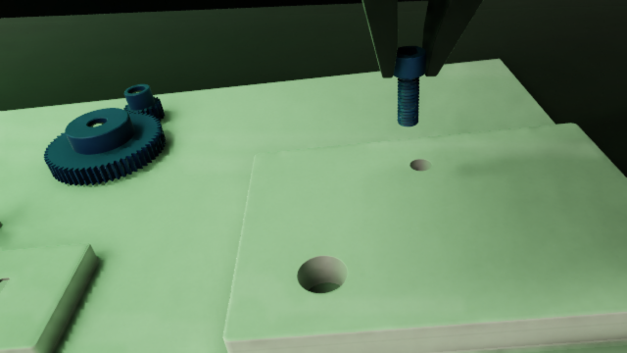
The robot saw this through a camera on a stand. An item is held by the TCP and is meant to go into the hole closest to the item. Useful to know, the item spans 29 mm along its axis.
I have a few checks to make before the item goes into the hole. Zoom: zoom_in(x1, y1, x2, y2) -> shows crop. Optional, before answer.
zoom_in(340, 20, 520, 200)
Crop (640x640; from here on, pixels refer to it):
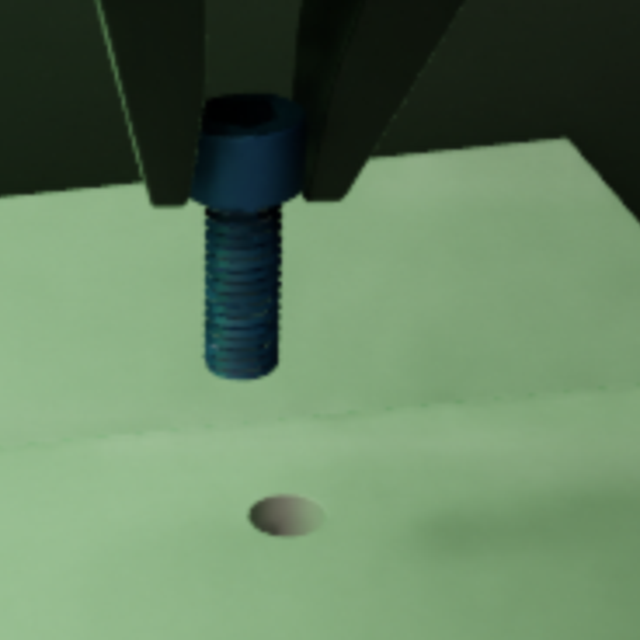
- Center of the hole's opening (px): (287, 514)
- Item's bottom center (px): (241, 363)
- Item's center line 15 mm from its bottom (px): (241, 239)
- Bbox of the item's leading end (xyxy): [203, 345, 278, 381]
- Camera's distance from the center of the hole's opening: 21.3 cm
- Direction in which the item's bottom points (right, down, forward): [0.10, 0.82, 0.56]
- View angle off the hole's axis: 56°
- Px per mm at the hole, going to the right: 8.5
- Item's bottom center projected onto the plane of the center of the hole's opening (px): (240, 534)
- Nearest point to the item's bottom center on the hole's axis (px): (290, 343)
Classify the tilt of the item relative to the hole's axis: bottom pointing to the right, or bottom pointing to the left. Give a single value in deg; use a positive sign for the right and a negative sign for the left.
0
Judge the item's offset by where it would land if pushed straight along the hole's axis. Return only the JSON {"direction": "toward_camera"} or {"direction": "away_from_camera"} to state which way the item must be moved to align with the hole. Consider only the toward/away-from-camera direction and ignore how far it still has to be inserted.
{"direction": "away_from_camera"}
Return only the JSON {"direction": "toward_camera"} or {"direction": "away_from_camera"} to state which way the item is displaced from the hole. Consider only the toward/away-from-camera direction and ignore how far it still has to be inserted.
{"direction": "toward_camera"}
